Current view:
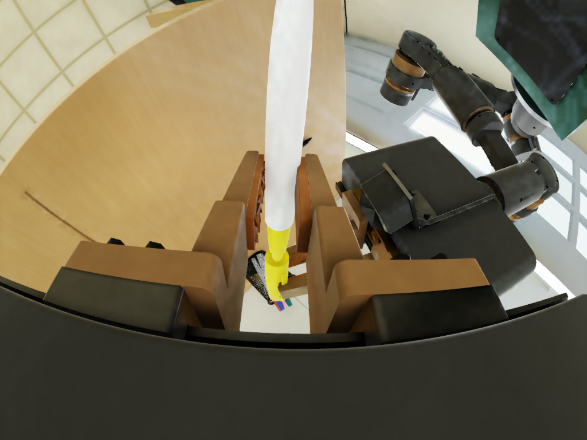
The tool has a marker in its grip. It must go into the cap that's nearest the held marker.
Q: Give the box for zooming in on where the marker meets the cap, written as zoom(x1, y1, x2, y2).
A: zoom(230, 200, 330, 300)
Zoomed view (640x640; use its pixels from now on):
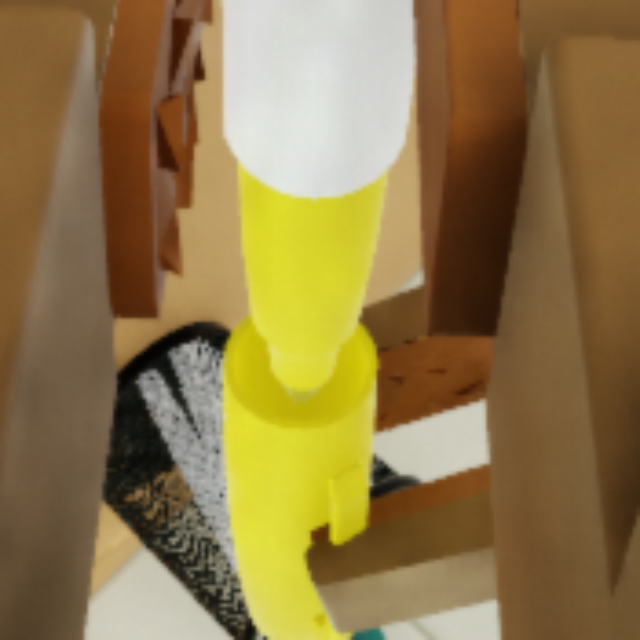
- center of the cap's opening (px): [300, 362]
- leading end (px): [301, 398]
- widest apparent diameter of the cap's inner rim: 135 px
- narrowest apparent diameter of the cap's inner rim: 114 px
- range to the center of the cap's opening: 14.0 cm
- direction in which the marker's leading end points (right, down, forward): [-0.08, 0.63, 0.78]
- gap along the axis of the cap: 0.2 mm
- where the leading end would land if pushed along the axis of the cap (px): [301, 399]
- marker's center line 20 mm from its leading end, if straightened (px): [304, 260]
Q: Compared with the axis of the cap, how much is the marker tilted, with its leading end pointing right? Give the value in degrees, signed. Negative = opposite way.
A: -0.7
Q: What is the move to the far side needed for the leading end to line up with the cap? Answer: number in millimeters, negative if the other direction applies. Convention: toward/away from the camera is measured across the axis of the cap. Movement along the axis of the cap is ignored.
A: 3.7
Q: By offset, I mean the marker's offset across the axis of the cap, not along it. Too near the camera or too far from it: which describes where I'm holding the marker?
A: Too near the camera.
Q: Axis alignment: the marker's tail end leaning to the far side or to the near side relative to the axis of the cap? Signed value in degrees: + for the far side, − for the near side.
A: -1.4
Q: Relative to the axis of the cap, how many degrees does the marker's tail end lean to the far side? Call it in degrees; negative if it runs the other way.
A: -1.4
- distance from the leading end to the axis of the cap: 3.7 mm
